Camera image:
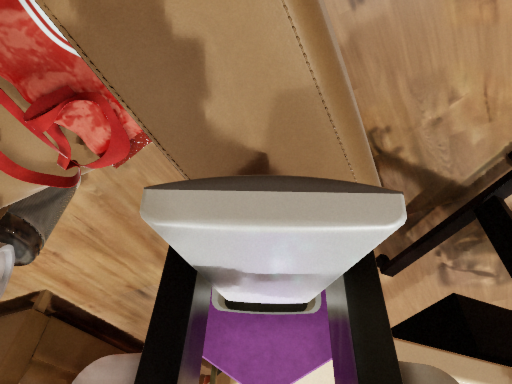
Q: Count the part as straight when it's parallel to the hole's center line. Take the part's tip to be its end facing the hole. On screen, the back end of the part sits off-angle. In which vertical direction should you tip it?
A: Down
